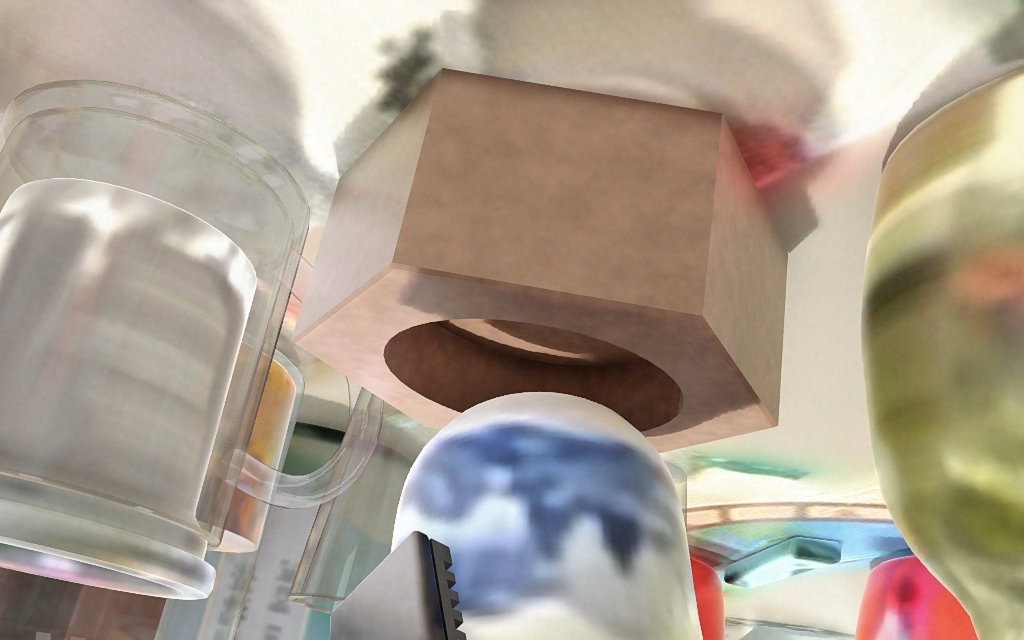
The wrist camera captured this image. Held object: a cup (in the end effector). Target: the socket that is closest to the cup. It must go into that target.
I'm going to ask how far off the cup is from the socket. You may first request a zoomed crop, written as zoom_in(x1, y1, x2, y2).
zoom_in(310, 50, 900, 640)
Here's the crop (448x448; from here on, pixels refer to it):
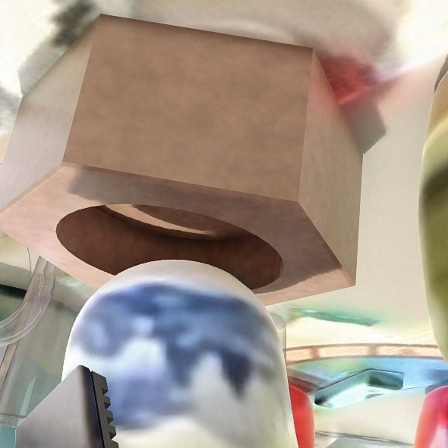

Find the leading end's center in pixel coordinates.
(173, 299)

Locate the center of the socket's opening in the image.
(168, 254)

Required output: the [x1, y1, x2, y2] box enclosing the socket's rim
[55, 204, 283, 292]

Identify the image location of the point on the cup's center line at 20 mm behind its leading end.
(174, 362)

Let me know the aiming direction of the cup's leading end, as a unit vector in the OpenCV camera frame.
[0.02, -0.76, 0.65]

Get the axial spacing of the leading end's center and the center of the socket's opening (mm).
8.1

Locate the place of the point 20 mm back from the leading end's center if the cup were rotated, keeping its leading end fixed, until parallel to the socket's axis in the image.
(162, 368)

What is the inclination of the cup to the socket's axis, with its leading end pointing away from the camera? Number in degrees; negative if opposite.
17

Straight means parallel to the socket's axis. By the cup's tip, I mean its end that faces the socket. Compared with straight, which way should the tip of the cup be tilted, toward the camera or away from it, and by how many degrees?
Toward the camera, 17°

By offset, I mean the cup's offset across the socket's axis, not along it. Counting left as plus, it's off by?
-3.7 mm

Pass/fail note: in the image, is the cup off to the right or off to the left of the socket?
Off to the right

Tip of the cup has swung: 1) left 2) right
1

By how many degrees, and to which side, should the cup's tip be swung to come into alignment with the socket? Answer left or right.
8 degrees, right

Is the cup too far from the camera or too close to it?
Too far from the camera, by 13.7 mm.

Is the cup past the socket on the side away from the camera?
Yes
